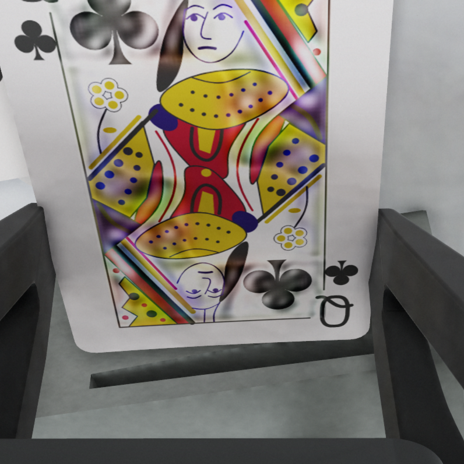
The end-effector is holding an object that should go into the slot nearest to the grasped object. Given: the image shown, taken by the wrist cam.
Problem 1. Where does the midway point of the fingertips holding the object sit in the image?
[214, 237]
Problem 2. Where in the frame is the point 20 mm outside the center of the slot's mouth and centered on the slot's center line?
[213, 291]
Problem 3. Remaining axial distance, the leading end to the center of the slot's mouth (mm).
10.8 mm
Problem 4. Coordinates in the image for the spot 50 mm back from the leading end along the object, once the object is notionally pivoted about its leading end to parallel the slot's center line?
[153, 131]
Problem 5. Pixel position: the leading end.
[224, 345]
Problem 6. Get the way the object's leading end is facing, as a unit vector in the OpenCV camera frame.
[0.02, 0.71, 0.71]
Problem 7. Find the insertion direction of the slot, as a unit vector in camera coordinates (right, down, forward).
[0.16, 0.69, 0.71]
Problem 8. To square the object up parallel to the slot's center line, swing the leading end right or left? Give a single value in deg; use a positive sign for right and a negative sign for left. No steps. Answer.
8
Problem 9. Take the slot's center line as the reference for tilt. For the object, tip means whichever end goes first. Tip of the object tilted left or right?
Left
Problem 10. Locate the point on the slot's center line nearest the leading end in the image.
[223, 323]
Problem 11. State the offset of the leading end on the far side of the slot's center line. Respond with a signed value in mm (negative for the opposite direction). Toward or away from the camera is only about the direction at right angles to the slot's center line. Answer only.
-5.2
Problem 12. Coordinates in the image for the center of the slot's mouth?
[234, 359]
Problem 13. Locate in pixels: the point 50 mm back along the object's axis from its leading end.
[201, 125]
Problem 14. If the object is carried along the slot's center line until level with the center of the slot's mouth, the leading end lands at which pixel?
[235, 380]
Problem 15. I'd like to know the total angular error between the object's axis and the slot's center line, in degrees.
8°
